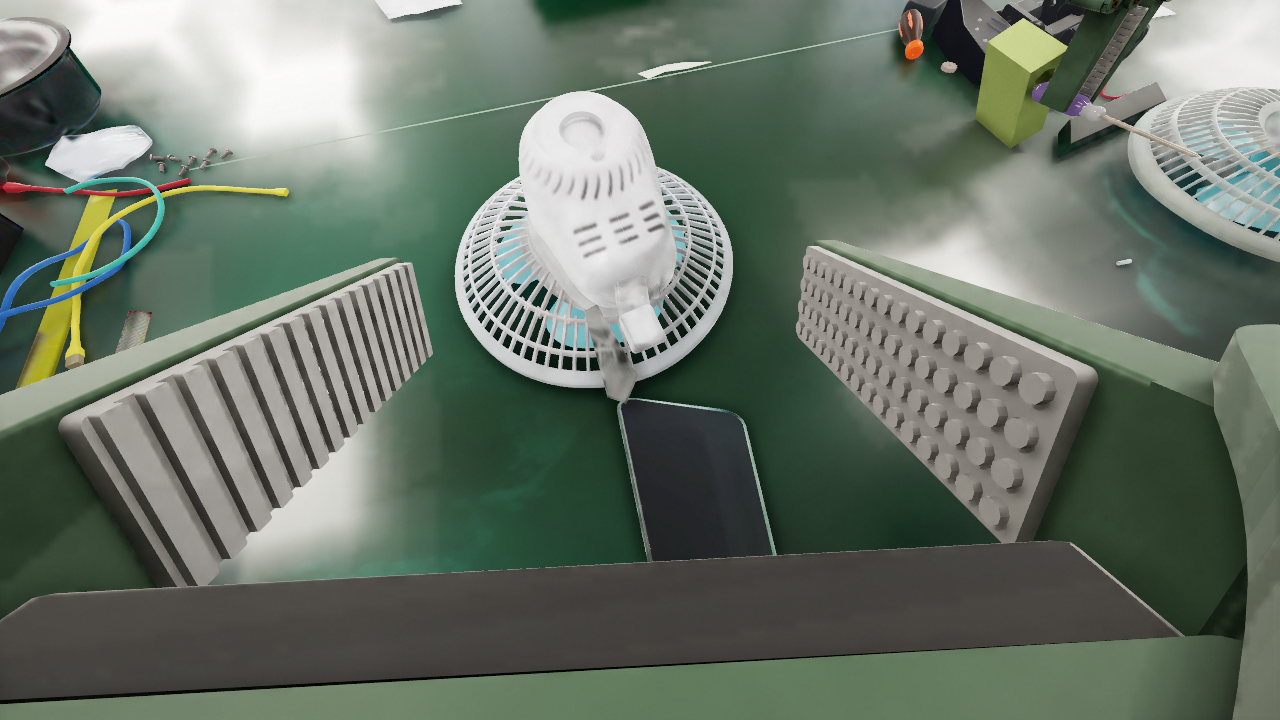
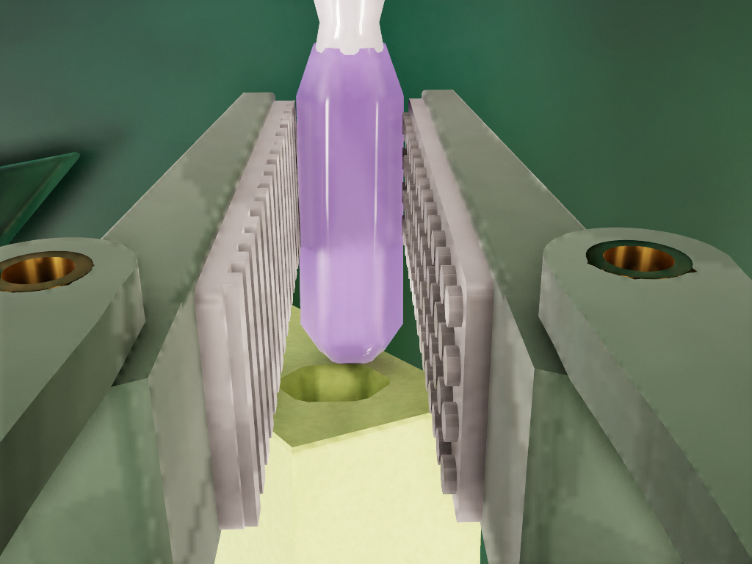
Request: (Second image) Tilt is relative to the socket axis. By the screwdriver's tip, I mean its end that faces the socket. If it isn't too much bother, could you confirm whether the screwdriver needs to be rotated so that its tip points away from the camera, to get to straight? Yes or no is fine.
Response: No

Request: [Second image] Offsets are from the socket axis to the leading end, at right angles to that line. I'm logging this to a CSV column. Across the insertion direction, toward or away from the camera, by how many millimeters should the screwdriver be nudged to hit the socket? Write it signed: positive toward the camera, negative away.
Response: 7

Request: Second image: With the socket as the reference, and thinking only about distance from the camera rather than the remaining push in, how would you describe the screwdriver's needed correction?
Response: Closer to the camera

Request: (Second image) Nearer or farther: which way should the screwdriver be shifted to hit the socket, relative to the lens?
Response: Nearer

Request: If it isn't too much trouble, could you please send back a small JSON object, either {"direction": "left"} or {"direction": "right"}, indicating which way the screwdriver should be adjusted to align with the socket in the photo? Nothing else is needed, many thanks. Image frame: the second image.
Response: {"direction": "left"}
